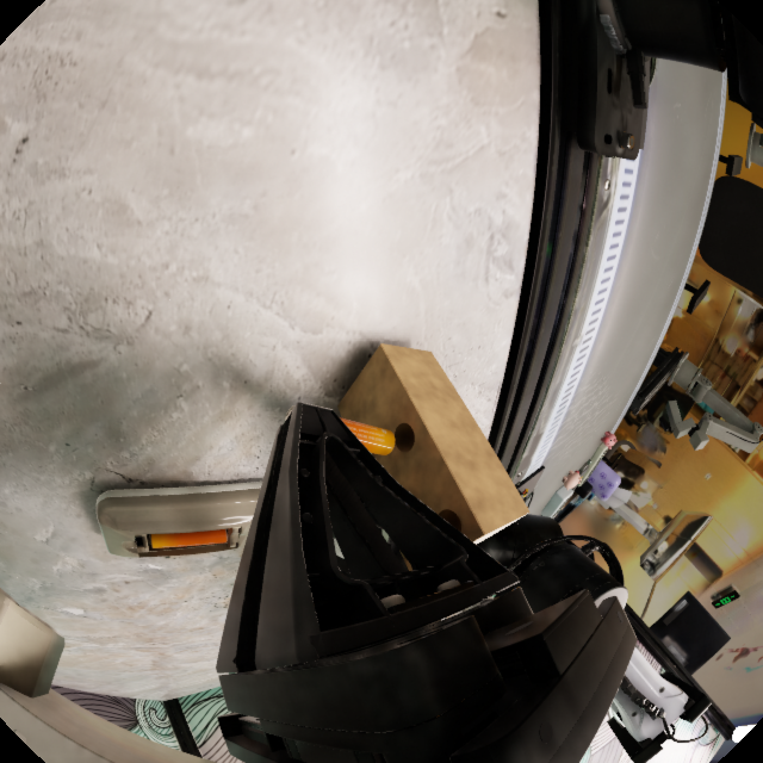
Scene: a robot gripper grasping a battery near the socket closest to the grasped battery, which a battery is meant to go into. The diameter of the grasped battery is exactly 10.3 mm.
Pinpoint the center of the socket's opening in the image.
(404, 437)

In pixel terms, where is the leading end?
(387, 442)

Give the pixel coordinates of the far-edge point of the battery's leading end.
(378, 443)

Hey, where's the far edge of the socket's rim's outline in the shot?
(394, 438)

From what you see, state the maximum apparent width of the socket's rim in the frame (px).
29

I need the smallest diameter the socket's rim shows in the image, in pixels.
20

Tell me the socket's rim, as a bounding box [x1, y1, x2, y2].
[394, 422, 414, 452]

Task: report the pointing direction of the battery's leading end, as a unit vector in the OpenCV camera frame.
[0.74, 0.27, 0.61]

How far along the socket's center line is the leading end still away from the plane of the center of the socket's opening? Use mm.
6.0 mm

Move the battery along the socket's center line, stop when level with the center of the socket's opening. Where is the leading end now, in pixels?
(398, 442)

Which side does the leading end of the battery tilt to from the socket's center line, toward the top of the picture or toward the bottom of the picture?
Down

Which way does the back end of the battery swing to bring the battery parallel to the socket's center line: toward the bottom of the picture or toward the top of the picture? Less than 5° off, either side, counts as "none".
Down

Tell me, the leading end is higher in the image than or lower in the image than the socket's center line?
Lower

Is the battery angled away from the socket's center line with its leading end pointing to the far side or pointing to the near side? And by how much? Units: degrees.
2° to the far side

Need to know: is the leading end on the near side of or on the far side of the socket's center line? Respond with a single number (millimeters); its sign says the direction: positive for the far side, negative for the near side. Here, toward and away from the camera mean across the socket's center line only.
+3.6

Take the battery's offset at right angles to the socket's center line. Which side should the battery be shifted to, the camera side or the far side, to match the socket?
The camera side, 3.6 mm.

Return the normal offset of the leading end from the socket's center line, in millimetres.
4.0
